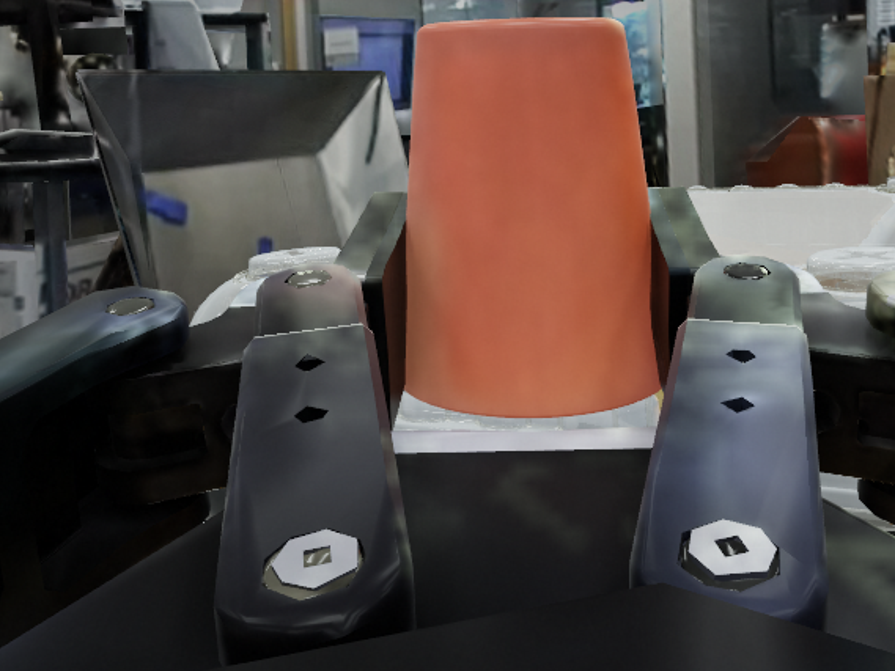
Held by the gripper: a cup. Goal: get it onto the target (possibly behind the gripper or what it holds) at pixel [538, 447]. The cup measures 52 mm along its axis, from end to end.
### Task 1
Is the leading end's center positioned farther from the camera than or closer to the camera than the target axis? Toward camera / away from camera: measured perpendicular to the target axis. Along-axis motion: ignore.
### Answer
farther
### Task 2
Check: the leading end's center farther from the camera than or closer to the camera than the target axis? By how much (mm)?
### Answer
farther, 2 mm
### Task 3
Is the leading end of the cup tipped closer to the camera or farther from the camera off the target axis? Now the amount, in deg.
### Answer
farther, 3.1°
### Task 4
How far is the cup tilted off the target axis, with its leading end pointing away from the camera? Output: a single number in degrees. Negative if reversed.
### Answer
3.1
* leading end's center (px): (534, 373)
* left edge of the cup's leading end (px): (396, 379)
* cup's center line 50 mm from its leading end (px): (520, 37)
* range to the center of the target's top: 15.6 cm
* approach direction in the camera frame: [0.04, 1.00, 0.01]
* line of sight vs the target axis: 71.3°
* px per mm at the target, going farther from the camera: 2.3
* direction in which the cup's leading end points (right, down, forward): [0.04, 1.00, 0.07]
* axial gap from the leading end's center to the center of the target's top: 10 mm
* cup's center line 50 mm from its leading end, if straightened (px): (519, 38)
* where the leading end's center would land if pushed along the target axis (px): (537, 441)
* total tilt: 3.1°
